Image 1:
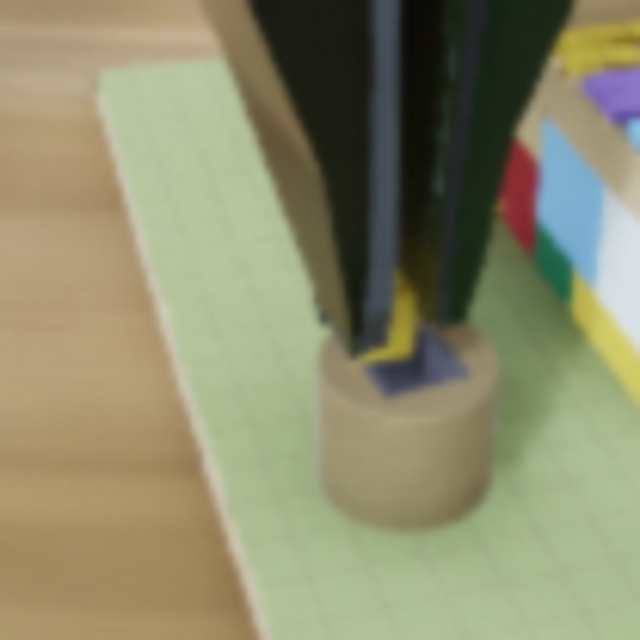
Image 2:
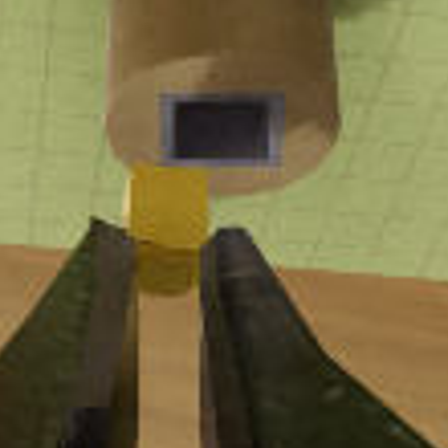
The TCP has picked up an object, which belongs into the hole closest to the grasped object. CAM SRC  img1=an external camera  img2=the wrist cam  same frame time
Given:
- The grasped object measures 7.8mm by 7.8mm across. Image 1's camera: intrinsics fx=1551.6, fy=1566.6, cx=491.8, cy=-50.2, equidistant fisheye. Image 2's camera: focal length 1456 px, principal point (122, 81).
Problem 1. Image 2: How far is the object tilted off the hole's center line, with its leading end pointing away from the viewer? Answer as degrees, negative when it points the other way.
+1
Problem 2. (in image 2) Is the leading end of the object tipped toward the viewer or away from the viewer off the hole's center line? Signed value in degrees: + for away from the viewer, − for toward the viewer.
+1
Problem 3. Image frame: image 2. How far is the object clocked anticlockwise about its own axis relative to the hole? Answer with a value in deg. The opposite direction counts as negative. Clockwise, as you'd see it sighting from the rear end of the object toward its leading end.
-9
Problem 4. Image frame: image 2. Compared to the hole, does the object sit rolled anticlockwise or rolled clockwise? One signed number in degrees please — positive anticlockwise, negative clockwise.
-9
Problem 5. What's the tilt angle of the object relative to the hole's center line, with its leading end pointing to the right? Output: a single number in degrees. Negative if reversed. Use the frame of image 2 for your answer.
0
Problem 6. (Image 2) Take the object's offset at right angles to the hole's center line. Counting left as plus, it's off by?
6.0 mm
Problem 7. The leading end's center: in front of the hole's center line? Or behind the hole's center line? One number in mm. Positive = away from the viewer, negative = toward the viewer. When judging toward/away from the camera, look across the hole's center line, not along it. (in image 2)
+2.0
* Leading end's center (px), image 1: (375, 342)
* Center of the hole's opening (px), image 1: (408, 360)
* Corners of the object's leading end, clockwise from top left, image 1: (339, 330), (395, 322), (412, 355), (354, 363)
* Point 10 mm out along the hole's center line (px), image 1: (411, 299)
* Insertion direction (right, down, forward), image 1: [-0.06, 0.93, 0.37]
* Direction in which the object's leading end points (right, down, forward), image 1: [-0.06, 0.93, 0.35]
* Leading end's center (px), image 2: (163, 189)
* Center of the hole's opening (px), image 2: (221, 130)
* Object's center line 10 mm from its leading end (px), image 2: (163, 270)
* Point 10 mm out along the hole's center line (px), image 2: (223, 209)
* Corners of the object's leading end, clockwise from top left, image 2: (131, 163), (207, 170), (195, 214), (122, 207)
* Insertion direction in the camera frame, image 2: [0.03, -0.77, 0.63]
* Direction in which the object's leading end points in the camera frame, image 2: [0.02, -0.76, 0.65]
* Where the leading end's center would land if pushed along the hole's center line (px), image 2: (164, 142)
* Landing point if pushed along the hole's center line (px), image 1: (374, 379)
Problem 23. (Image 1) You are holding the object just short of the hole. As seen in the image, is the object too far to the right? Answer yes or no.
No
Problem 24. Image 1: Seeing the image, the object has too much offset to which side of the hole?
The left
